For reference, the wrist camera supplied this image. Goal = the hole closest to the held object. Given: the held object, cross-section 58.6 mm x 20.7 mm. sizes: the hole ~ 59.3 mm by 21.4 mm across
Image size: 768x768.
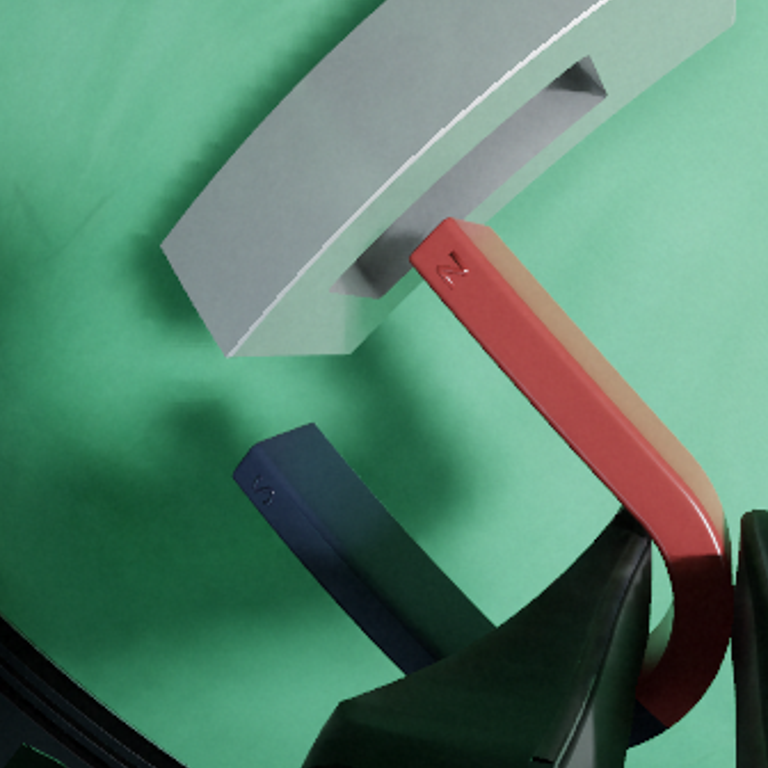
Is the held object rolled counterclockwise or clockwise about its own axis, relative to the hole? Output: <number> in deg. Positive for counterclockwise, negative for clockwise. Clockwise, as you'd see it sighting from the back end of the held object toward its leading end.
+3
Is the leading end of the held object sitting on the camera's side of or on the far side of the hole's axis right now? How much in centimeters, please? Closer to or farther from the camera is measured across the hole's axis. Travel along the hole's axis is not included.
Camera's side, 0.47 cm
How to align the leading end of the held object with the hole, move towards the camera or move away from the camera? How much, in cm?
Away, 0.47 cm
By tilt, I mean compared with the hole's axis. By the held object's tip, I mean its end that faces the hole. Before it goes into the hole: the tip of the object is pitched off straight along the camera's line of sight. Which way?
Toward the lens
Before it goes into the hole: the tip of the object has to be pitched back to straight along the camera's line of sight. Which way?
Away from the lens
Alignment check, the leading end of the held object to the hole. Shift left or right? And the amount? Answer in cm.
Right, 3.32 cm
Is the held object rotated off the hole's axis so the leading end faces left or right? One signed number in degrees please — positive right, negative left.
-2
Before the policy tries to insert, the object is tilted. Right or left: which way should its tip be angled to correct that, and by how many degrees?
Right, 2 degrees
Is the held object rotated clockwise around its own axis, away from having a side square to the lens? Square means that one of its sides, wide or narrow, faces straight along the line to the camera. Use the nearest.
No
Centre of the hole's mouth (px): (470, 184)
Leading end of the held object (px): (350, 348)
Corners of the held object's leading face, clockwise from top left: (446, 214), (490, 225), (287, 447), (225, 473)
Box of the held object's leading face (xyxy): [225, 214, 490, 473]
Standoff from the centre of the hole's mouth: 1.17 cm
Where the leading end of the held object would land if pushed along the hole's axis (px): (313, 296)
